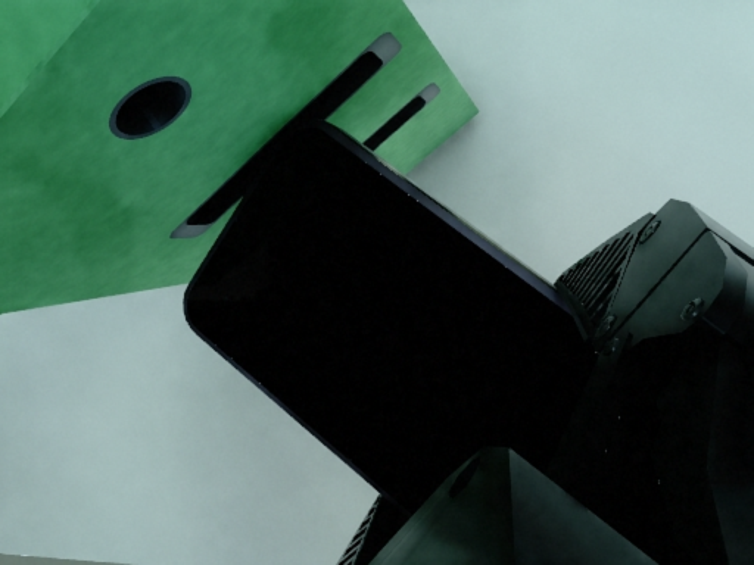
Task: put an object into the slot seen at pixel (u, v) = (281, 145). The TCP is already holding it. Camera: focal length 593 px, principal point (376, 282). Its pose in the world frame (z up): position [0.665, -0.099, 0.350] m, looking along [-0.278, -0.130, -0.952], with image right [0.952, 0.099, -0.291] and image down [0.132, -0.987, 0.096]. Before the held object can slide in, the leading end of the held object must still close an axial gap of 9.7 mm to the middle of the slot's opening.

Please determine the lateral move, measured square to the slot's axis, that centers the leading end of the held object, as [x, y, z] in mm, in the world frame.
[15.7, 15.3, -6.5]
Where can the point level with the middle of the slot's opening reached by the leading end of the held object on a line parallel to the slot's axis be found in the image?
(223, 188)
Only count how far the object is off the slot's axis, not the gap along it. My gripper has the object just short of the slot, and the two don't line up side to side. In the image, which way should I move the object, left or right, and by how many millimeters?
Right, 22.8 mm
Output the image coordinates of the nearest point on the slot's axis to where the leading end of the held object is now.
(299, 169)
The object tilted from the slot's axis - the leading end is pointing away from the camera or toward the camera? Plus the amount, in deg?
5 deg away
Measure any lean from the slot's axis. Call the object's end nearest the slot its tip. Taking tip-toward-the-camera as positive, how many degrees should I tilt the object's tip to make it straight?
5 degrees
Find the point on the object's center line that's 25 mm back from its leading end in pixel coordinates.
(300, 260)
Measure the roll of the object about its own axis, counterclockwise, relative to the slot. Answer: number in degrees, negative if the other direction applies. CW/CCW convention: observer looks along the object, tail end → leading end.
-1
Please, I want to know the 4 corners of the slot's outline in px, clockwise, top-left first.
(182, 224), (369, 48), (385, 63), (210, 224)
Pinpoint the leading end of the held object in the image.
(241, 212)
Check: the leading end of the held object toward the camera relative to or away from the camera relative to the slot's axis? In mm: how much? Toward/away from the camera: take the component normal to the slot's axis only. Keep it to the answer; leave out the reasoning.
1.4 mm away
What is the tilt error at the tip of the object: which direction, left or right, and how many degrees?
Left, 15°
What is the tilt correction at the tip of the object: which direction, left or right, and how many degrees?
Right, 15°
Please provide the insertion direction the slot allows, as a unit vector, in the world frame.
[-0.70, 0.72, 0.00]
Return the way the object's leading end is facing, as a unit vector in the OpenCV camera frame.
[-0.77, -0.61, 0.17]
